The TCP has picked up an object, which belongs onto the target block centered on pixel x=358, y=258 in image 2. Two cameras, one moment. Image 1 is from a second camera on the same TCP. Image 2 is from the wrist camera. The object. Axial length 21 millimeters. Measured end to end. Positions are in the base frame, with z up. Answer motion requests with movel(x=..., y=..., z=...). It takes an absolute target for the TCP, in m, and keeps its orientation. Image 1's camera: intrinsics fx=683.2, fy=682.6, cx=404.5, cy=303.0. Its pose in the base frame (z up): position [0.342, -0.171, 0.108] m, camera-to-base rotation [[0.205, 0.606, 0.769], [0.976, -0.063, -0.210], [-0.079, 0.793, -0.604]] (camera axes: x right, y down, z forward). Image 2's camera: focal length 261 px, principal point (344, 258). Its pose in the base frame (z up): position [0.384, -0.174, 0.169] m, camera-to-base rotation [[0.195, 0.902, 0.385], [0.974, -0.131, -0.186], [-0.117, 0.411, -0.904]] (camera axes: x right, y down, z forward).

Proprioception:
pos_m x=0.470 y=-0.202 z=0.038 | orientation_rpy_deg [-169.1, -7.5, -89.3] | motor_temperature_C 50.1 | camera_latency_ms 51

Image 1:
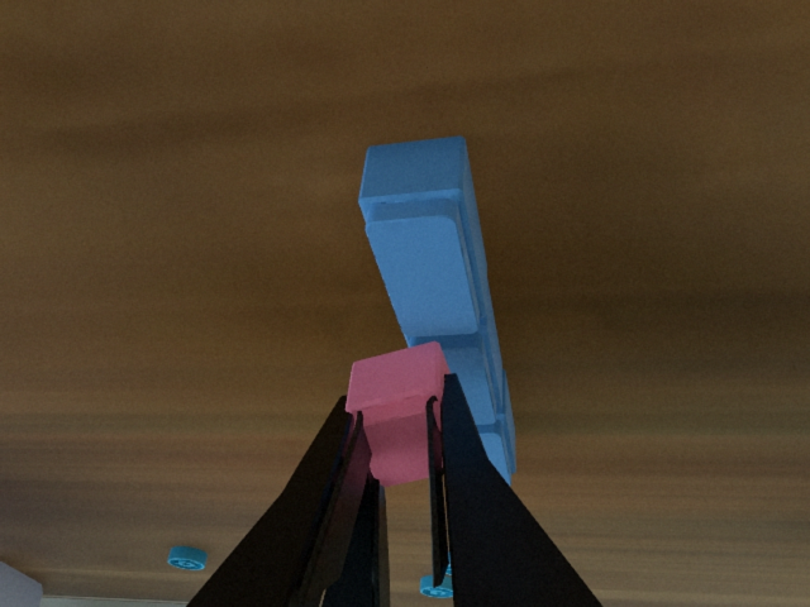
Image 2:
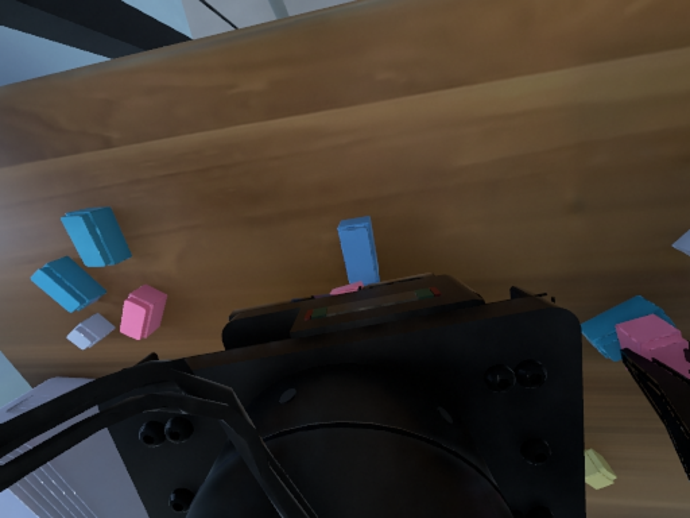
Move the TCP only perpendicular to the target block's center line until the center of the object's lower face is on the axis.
movel(x=0.446, y=-0.194, z=0.038)
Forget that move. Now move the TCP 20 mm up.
movel(x=0.470, y=-0.202, z=0.058)
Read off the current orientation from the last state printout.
[-169.1, -7.5, -89.3]
